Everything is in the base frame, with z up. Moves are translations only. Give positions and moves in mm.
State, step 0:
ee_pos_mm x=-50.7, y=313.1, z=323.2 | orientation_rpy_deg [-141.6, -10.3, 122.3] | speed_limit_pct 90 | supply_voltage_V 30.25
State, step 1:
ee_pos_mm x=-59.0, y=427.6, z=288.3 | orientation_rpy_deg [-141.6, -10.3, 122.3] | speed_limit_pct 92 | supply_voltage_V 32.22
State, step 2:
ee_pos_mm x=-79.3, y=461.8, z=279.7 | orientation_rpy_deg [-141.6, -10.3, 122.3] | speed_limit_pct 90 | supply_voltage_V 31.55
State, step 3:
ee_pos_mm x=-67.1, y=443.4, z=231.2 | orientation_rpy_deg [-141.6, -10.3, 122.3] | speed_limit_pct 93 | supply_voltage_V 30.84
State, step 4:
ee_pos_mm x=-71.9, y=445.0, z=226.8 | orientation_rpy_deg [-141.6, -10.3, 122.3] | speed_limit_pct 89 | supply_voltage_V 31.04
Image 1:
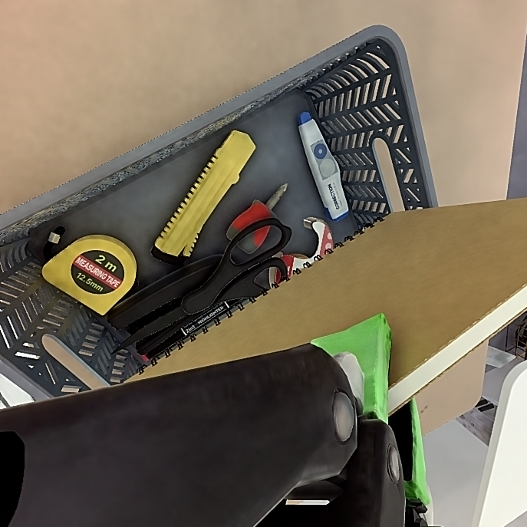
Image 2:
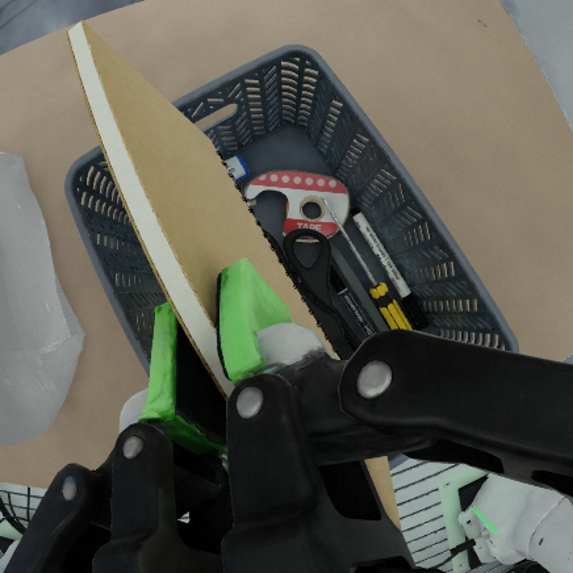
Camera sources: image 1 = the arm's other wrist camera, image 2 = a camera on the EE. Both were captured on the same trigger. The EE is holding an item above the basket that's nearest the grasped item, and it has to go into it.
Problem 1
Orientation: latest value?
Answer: [-141.6, -10.3, 122.3]

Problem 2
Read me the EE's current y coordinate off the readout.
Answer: 445.0

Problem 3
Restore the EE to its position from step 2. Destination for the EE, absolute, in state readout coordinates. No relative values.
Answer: x=-79.3, y=461.8, z=279.7
